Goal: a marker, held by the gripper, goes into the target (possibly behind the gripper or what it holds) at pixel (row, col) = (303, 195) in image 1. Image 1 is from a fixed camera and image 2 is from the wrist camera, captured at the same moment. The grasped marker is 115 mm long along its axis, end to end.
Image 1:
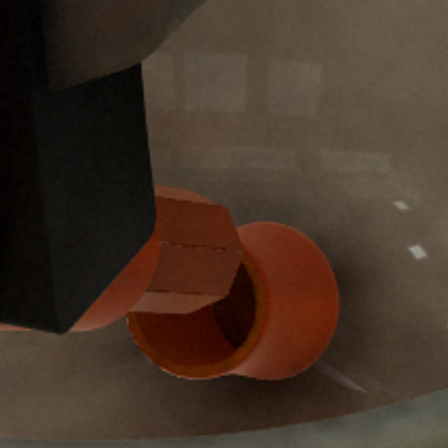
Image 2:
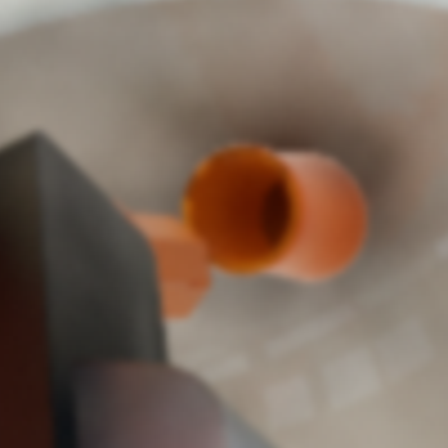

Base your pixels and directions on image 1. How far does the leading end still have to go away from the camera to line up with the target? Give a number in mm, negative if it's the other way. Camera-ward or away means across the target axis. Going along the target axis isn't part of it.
6.3

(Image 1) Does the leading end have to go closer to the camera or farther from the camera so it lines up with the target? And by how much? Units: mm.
Farther, 6.3 mm

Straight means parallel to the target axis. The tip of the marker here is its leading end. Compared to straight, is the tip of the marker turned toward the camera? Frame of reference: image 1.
Yes

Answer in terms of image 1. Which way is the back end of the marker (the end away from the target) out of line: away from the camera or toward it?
Away from the camera
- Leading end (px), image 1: [186, 251]
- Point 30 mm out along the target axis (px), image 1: [98, 307]
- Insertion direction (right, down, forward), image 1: [0.23, -0.05, 0.97]
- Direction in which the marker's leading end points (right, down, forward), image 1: [0.29, -0.02, 0.96]
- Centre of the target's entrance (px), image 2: [240, 209]
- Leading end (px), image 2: [161, 270]
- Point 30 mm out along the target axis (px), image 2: [143, 199]
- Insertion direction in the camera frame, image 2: [0.51, -0.03, 0.86]
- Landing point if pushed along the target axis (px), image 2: [224, 270]
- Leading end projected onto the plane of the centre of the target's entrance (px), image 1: [245, 252]
